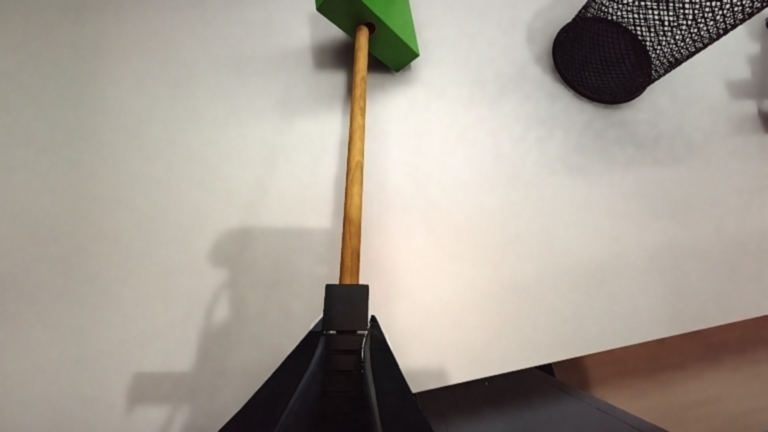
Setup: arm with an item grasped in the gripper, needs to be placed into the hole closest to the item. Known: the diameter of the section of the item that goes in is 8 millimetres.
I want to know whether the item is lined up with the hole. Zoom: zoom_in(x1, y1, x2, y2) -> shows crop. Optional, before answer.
zoom_in(320, 10, 420, 110)
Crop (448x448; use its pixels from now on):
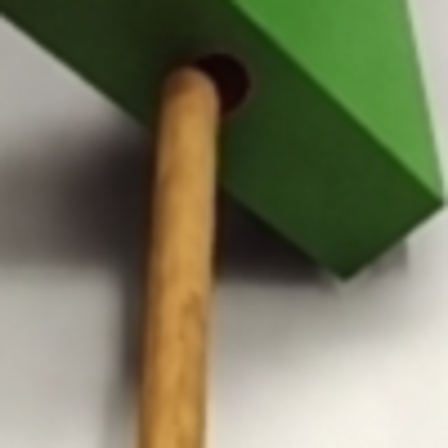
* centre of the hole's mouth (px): (215, 85)
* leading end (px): (189, 92)
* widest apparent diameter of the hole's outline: 68 px
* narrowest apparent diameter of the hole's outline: 62 px
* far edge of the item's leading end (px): (193, 122)
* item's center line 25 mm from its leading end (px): (183, 218)
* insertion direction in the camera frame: [-0.14, -0.97, 0.20]
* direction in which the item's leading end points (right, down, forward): [0.00, -0.93, 0.37]
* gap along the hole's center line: 1.5 mm
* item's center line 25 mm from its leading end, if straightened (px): (212, 245)
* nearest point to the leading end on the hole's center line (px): (217, 94)
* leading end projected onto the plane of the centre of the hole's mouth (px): (188, 84)

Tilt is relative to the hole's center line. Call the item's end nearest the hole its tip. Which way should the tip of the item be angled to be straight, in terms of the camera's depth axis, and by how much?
Toward the camera, 11°

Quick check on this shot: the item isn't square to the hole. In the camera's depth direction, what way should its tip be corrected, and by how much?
Toward the camera, 11°

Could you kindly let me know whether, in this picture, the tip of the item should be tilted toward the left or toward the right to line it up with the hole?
The tip should be tilted toward the left.

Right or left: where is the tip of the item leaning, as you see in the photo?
right

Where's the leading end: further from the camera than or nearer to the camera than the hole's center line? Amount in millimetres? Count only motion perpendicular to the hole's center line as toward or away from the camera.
nearer, 1.0 mm
